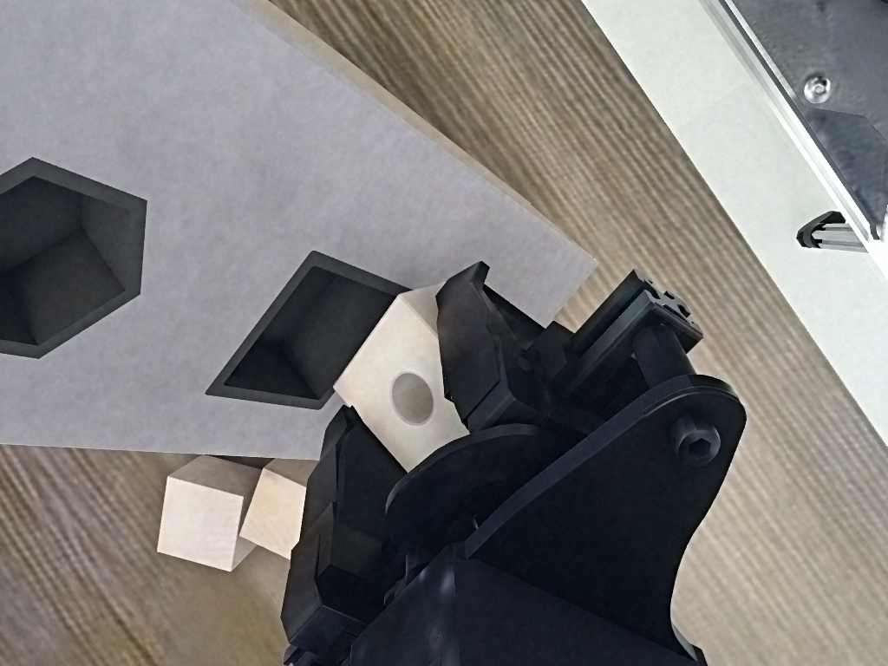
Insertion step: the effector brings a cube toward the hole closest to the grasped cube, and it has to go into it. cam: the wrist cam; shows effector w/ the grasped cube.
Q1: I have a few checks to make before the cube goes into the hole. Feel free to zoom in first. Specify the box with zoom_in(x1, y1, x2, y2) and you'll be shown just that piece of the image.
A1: zoom_in(130, 60, 550, 480)
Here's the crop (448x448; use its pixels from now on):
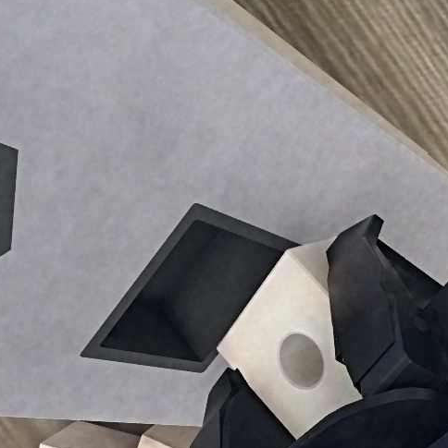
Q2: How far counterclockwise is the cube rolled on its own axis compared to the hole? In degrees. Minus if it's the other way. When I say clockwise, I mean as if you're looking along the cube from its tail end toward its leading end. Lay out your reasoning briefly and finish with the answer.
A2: Across its leading end, its midline runs from (262, 331) to (331, 233)
Matched to the hole, that would run from (248, 334) to (344, 232)
So it's rolled about 20° counterclockwise
Final answer: 20
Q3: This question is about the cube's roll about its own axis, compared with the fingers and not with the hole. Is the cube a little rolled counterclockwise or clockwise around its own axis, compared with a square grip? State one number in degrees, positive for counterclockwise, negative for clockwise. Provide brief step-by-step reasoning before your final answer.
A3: Across its leading end, its midline runs from (262, 331) to (331, 233)
Square in the fingers, that would run from (255, 333) to (337, 232)
So it's rolled about 9° counterclockwise
Final answer: 9
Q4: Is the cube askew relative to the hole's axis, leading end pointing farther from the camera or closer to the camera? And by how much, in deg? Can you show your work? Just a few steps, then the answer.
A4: If it were straight, the cube would be seen about 59° from end-on
It's seen about 71° from end-on
Its tail end leans 71 - 59 = 12° farther from the camera, so its leading end points closer to the camera
Final answer: Closer, 12°
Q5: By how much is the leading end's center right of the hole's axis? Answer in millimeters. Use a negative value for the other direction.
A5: 16.0
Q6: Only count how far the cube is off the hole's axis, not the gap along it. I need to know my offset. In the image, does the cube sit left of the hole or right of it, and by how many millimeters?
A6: Right of it, 16.0 mm
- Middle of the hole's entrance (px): (199, 297)
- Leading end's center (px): (295, 284)
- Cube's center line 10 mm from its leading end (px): (327, 321)
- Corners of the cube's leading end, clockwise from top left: (284, 245), (373, 222), (304, 315), (214, 348)
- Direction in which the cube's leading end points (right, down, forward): [-0.64, -0.71, 0.29]
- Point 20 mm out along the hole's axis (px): (255, 364)
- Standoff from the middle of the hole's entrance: 11.7 mm
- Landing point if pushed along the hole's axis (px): (261, 248)
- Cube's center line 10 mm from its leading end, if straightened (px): (325, 317)
